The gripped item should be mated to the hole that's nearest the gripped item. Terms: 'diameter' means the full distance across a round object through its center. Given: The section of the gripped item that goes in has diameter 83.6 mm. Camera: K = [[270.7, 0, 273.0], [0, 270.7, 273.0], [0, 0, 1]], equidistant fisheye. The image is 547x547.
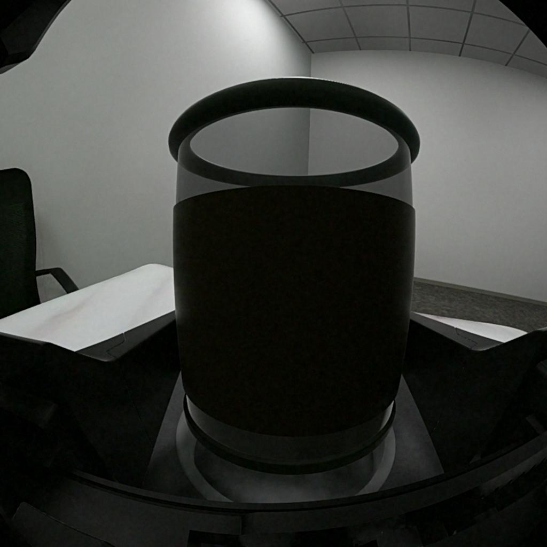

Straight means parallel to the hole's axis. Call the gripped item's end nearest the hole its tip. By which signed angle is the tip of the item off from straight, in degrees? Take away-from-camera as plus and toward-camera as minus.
-13°
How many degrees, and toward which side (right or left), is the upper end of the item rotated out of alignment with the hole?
3° to the left
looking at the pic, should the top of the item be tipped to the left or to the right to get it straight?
right
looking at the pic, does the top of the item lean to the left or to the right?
left
